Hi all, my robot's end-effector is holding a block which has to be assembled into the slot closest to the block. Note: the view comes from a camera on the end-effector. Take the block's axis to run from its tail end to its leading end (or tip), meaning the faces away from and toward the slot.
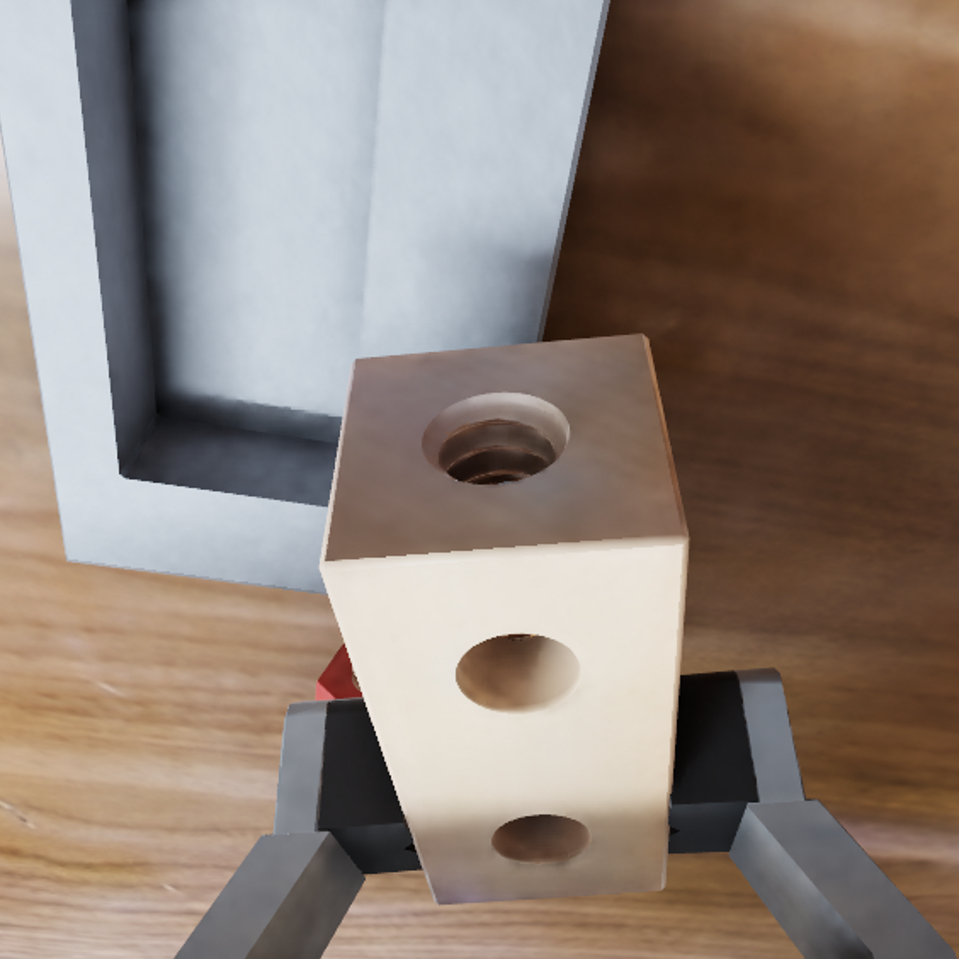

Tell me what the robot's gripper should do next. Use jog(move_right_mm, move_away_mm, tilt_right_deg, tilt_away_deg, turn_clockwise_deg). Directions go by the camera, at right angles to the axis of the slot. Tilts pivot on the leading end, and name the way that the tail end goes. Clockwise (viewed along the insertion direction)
jog(-40.1, -20.7, -3, -9, 15)
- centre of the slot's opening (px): (232, 264)
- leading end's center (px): (523, 563)
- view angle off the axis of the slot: 23.2 degrees
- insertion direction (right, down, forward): [-0.03, -0.65, 0.76]
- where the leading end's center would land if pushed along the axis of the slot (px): (520, 493)
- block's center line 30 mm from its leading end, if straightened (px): (529, 737)
